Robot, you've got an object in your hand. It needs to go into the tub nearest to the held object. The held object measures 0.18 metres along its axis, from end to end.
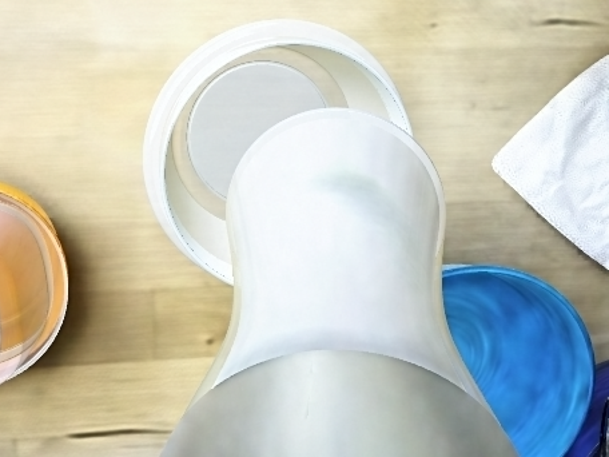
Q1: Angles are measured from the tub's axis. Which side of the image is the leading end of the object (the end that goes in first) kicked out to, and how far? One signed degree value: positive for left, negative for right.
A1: -13.8°
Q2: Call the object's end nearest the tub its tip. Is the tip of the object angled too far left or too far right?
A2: Too far right
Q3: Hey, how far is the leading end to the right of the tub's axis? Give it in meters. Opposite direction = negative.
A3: 0.0055
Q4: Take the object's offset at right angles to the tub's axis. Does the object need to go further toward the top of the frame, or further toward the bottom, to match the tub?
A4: Further toward the top
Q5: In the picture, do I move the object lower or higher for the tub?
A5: Move it higher in the picture.
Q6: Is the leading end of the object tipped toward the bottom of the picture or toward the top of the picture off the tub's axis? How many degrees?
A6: 1.2° up
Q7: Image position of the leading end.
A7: [334, 214]
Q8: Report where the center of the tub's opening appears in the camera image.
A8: [292, 173]
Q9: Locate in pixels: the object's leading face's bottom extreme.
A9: [332, 314]
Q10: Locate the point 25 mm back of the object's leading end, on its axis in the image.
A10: [335, 245]
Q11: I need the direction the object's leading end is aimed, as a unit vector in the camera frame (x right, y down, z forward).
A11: [0.08, -0.29, 0.95]
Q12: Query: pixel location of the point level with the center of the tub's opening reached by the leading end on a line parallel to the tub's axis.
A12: [308, 184]
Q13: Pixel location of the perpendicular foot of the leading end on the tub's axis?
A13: [316, 203]
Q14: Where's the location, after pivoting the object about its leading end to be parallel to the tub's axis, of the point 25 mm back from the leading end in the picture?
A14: [358, 242]
